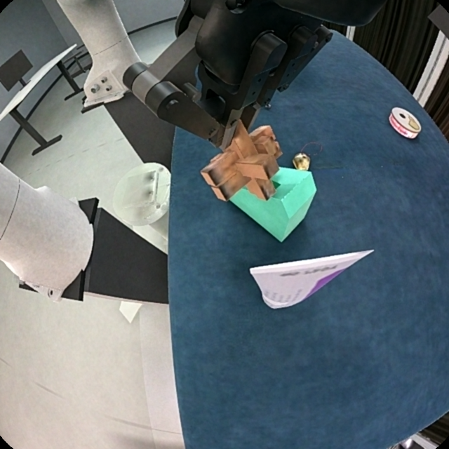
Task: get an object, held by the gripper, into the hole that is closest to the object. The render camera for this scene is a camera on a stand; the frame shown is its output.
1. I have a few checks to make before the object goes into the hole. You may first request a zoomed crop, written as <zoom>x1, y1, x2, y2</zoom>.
<zoom>190, 110, 310, 230</zoom>
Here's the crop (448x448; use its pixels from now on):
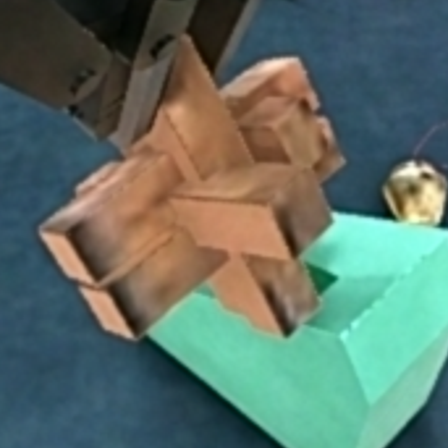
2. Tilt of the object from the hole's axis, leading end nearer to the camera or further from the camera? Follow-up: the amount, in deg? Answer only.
Further, 1°
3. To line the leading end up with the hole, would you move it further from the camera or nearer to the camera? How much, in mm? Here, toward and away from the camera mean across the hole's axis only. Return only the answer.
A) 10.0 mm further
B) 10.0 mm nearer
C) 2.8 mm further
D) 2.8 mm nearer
A
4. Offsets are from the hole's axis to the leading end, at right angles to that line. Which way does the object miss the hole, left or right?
left
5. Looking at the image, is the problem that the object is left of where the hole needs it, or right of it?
It's left of it.
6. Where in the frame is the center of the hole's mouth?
(288,280)
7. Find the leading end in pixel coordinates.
(271,308)
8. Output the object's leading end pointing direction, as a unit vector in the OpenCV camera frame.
[0.47, 0.69, 0.55]
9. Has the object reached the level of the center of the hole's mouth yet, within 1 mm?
Yes
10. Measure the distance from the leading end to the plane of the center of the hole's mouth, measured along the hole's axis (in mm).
0.3 mm
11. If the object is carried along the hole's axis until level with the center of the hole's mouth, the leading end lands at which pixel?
(272,309)
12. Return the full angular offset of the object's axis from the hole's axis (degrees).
1°
